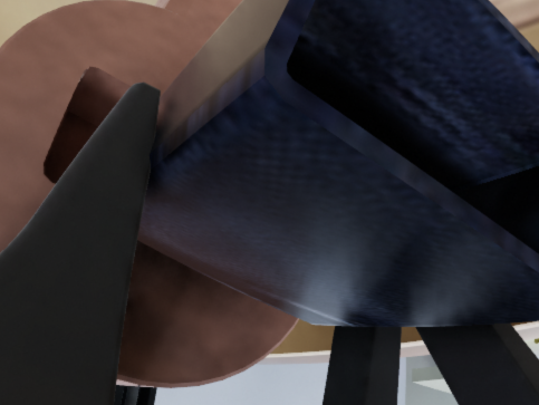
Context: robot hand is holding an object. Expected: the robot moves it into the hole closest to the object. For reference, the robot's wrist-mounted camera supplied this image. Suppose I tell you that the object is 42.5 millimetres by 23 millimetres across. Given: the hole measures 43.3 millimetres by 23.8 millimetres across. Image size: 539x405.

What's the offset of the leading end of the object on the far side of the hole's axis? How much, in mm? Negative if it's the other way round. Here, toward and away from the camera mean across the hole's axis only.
1
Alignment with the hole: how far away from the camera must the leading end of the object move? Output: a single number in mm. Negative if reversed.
-1
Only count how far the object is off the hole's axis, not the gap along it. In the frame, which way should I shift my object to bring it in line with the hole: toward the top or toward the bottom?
top
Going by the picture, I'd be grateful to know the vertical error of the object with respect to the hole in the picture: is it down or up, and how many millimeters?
Down, 13 mm
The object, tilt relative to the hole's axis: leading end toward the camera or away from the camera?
away
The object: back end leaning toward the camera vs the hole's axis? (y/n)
yes
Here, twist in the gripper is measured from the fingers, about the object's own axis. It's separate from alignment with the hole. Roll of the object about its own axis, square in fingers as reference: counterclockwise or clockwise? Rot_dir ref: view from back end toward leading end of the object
clockwise
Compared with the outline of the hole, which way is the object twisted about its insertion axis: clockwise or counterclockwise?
It's twisted clockwise.
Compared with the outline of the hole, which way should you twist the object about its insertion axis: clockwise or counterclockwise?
Twist it counterclockwise.
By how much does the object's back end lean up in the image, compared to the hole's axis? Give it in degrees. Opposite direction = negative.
-1.7
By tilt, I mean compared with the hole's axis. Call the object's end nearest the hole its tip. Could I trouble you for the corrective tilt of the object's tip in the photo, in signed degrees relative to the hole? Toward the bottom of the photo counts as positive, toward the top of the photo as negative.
+1.7°
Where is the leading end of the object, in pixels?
[240, 217]
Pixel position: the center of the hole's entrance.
[173, 170]
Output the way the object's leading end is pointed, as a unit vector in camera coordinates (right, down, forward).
[-0.54, 0.32, 0.78]
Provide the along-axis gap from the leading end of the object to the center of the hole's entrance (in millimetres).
9 mm
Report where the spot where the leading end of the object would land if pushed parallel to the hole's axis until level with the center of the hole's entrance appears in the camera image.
[212, 231]
